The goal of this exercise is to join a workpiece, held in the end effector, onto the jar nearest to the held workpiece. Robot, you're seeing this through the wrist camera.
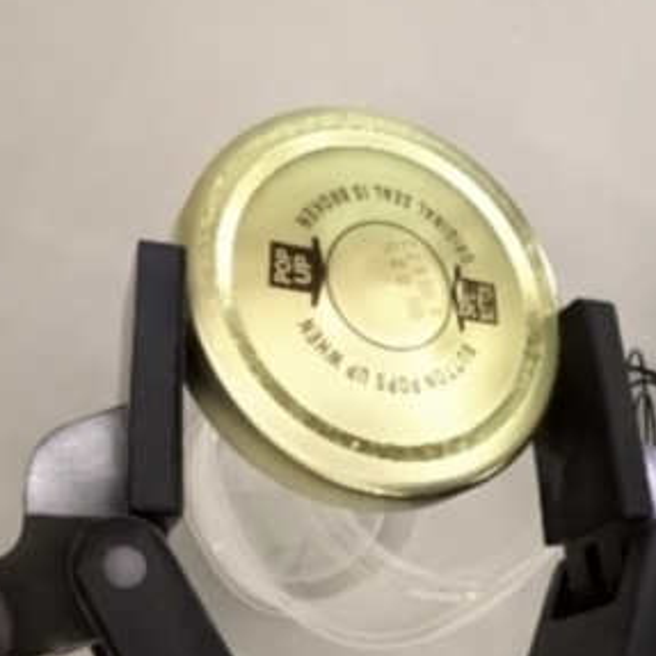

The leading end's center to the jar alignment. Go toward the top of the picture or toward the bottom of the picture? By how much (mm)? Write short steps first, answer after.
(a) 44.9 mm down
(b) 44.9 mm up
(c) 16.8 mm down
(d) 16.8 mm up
Leading end at (364, 308), jar at (467, 431)
Gap along the axis ≈ 13.5 mm
Pushed straight on, it lands at (344, 328)
Its miss has a component of 92.5 px toward the top of the picture
Scale that way ≈ 5.49 px/mm
Offset = 92.5 / 5.49 = 16.8 mm
Answer: c
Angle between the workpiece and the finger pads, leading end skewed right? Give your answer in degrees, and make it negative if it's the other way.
-3
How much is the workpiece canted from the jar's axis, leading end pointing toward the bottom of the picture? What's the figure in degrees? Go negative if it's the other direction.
8
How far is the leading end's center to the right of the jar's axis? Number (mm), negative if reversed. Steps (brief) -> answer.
Leading end at (364, 308), jar at (467, 431)
Gap along the axis ≈ 13.5 mm
Pushed straight on, it lands at (344, 328)
Its miss has a component of 125.1 px left
Scale that way ≈ 5.36 px/mm
Offset = 125.1 / 5.36 = 23.3 mm
Answer: -23.3
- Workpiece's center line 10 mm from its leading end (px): (392, 283)
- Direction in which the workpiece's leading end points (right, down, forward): [-0.50, 0.39, 0.77]
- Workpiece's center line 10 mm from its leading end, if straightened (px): (382, 289)
